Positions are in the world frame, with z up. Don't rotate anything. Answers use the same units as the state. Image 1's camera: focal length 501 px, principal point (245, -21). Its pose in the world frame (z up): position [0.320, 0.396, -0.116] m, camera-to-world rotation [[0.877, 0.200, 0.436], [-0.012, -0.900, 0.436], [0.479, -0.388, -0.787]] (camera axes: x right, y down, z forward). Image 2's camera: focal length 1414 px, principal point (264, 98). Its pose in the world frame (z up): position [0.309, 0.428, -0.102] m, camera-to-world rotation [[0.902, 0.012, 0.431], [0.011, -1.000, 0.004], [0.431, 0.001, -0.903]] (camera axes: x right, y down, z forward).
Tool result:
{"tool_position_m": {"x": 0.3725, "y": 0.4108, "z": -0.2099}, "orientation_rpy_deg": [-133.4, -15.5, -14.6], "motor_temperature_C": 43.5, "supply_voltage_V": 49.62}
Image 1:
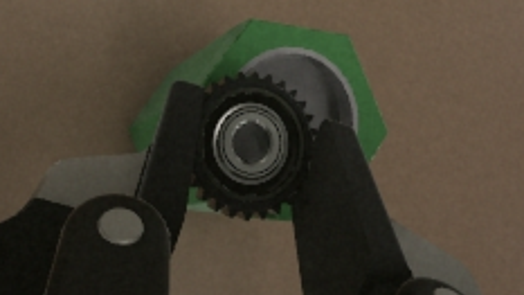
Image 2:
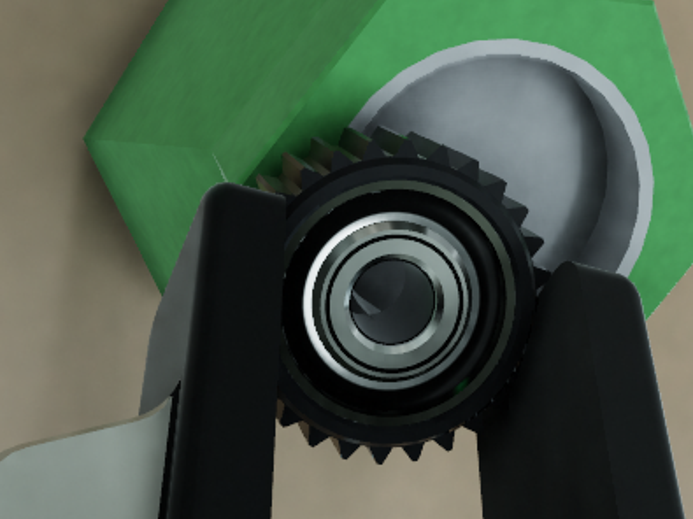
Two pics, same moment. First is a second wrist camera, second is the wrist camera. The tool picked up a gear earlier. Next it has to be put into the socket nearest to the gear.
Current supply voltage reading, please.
49.62 V

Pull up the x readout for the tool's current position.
0.3725
